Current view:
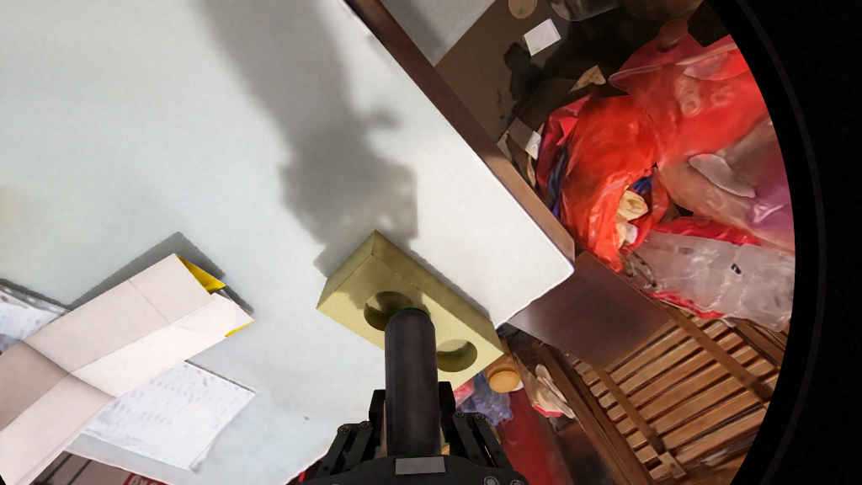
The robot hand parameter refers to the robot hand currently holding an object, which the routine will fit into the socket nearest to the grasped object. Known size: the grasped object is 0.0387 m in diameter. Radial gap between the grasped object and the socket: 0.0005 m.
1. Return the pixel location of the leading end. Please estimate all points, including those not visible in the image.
[409, 325]
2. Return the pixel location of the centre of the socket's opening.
[389, 312]
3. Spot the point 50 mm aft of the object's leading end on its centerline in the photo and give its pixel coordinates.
[411, 377]
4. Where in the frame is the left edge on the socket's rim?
[363, 312]
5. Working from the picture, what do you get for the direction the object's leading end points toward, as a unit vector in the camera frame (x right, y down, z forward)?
[-0.09, -0.43, 0.90]
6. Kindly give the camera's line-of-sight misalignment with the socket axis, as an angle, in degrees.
40°
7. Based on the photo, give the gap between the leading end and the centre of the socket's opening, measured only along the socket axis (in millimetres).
1 mm
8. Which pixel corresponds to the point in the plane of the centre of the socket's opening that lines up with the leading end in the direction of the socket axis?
[409, 323]
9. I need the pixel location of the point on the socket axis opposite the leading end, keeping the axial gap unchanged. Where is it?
[389, 313]
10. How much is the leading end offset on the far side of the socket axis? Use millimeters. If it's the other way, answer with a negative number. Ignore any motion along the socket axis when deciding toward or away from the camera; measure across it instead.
12
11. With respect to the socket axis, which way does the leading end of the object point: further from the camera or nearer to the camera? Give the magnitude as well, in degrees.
Further, 1°
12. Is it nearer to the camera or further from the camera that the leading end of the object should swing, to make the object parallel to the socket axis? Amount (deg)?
Nearer, 1°
